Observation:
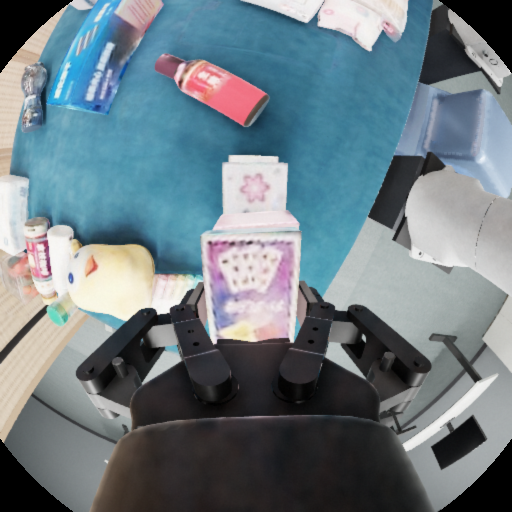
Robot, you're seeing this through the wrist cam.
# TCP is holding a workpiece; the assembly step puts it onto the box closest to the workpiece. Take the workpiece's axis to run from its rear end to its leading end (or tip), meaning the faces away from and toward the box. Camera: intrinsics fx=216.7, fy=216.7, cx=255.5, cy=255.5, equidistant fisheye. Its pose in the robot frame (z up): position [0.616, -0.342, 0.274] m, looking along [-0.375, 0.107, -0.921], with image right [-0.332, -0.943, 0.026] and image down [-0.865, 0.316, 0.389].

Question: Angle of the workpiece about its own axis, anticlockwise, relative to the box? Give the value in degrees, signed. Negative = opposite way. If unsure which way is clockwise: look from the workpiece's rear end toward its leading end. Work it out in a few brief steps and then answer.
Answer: Across its leading end, its midline runs from [209, 291] to [292, 290]
Matched to the box, that would run from [209, 291] to [292, 290]
So it's rolled about 0°
=> 0
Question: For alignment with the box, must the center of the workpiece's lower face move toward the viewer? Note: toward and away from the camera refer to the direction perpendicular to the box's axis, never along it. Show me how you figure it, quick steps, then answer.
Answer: Leading end at [251, 291], box at [253, 282]
Gap along the axis ≈ 17.6 mm
Pushed straight on, it lands at [251, 279]
Its miss has a component of 3.2 px toward the viewer
Scale that way ≈ 1.07 px/mm
Offset = 3.2 / 1.07 = 3.0 mm
=> no
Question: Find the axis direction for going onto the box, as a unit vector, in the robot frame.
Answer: [0.00, 0.00, -1.00]
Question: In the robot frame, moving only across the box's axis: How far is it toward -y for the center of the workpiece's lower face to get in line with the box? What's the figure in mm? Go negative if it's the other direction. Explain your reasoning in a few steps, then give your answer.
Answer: Move to the right ≈ 2.1 mm, along [-0.32, -0.95, 0.00]
Move away from the viewer ≈ 3.0 mm, along [-0.95, 0.32, 0.00]
y: 2.1 × -0.95 + 3.0 × 0.32 = -1.0 mm
=> 1.0
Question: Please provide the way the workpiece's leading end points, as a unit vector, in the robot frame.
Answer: [-0.12, 0.05, -0.99]
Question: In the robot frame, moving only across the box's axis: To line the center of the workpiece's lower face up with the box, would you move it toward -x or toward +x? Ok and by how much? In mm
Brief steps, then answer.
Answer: Move to the right ≈ 2.1 mm, along [-0.32, -0.95, 0.00]
Move away from the viewer ≈ 3.0 mm, along [-0.95, 0.32, 0.00]
x: 2.1 × -0.32 + 3.0 × -0.95 = -3.5 mm
=> -x, 3.5 mm
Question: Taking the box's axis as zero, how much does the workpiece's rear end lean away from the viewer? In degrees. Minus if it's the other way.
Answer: -8
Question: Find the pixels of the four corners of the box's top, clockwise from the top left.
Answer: [207, 223], [300, 223], [290, 327], [217, 328]
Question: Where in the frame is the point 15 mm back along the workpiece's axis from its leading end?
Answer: [251, 300]
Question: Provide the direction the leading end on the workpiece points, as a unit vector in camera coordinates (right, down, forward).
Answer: [-0.03, -0.26, 0.96]
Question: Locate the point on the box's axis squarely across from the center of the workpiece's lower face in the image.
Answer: [254, 294]
